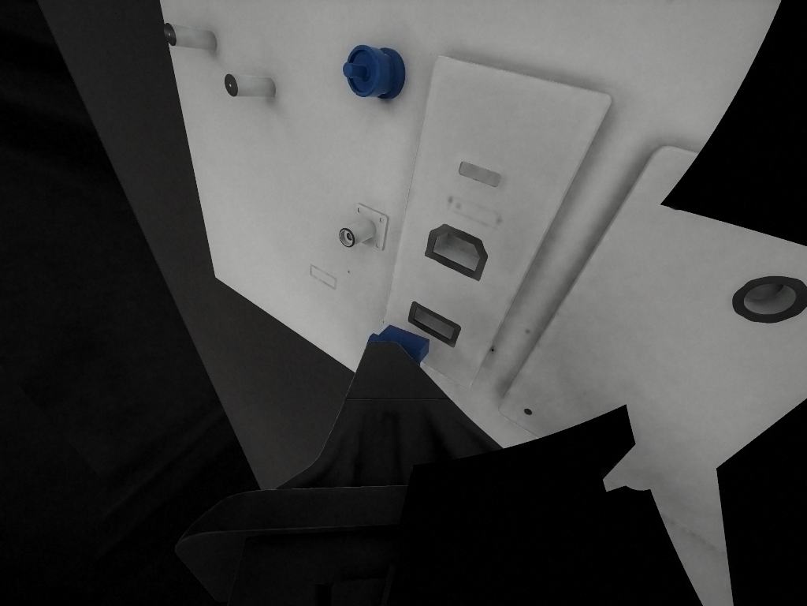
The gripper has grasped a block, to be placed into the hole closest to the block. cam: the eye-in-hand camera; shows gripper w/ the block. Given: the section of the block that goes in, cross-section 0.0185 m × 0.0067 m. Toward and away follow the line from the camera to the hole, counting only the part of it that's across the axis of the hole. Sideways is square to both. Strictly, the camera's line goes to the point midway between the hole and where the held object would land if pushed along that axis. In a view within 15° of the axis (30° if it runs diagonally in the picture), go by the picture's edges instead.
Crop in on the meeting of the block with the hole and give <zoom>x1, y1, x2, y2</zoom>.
<zoom>370, 260, 480, 370</zoom>
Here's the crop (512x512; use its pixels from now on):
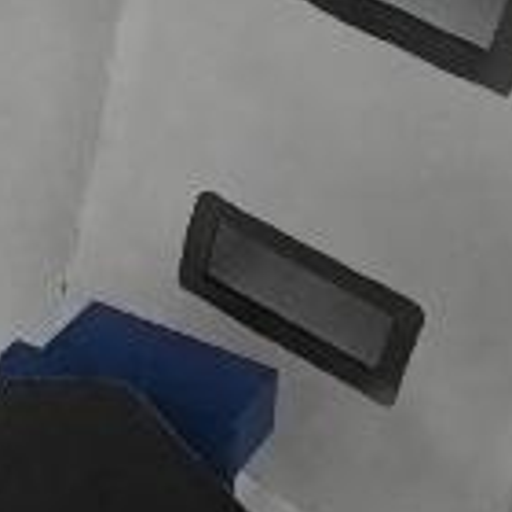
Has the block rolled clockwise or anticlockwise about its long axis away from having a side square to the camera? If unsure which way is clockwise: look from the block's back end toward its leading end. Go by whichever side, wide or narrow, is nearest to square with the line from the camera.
anticlockwise
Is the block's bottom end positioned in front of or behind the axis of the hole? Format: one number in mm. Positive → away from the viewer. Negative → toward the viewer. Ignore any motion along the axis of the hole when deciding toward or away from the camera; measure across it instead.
+0.3
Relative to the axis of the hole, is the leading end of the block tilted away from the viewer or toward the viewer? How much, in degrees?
0°
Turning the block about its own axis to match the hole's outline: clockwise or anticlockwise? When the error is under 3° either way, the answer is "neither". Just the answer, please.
clockwise
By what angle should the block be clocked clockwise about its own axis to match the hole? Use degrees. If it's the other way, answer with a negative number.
+11
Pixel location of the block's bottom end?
x=181, y=363
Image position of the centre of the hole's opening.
x=294, y=296
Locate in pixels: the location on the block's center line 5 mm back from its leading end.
x=152, y=395
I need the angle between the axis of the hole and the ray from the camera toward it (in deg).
42
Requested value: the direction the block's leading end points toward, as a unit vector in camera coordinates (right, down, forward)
[0.51, -0.45, 0.73]
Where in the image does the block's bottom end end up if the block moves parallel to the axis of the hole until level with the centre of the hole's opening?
x=270, y=276
